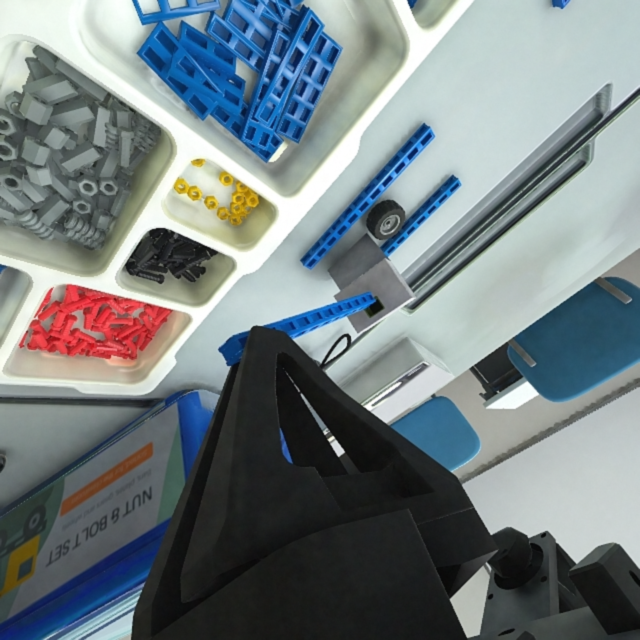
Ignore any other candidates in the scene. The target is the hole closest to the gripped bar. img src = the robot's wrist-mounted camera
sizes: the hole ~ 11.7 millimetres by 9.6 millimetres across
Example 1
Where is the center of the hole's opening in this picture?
(373, 307)

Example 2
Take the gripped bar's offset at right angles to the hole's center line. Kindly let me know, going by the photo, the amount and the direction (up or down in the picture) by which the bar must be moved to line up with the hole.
Down, 5.3 mm

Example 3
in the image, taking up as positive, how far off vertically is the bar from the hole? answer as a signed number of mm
+5.3 mm

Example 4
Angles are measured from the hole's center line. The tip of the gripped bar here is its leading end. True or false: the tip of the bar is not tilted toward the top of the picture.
False

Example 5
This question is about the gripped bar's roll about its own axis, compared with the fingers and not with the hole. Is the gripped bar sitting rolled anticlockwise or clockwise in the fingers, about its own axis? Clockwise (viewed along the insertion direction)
Clockwise

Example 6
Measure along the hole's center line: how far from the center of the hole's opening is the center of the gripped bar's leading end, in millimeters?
Unclear when looking along the axis: about 0 to 17 mm. A look from the side would settle it.

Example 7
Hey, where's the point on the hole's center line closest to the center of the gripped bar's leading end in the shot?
(369, 307)

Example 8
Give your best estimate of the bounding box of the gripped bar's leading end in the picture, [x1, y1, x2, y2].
[359, 291, 376, 308]

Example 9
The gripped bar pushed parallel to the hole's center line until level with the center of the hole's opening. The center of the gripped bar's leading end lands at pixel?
(371, 299)

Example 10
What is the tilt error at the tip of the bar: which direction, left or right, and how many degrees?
Right, 7°

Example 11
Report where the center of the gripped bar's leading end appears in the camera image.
(367, 299)

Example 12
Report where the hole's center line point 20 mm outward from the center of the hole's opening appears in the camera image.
(365, 308)

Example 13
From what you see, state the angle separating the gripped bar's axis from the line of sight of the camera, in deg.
23°

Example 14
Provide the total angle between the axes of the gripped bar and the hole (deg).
10°
